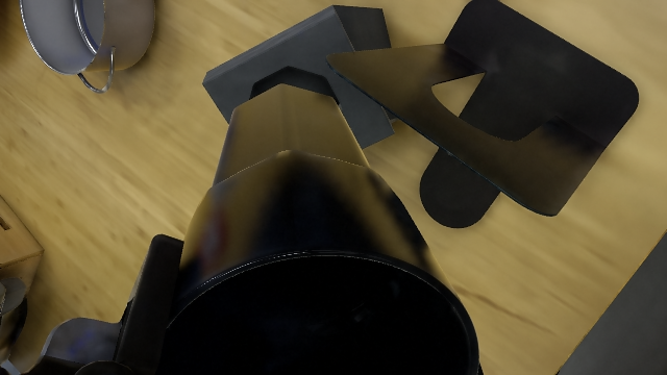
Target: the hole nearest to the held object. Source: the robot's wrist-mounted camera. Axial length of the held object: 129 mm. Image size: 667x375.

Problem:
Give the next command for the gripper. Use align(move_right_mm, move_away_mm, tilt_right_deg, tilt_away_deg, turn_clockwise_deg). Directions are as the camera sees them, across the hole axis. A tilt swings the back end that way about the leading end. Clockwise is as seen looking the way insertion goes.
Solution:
align(2.0, 27.4, -3, 0, 0)

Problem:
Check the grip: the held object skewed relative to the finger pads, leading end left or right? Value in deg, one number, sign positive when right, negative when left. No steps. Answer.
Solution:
0

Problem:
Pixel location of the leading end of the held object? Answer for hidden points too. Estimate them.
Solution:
(289, 145)

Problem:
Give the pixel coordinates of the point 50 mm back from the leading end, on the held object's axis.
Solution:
(295, 207)

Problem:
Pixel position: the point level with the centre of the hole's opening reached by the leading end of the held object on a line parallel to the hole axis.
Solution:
(290, 69)
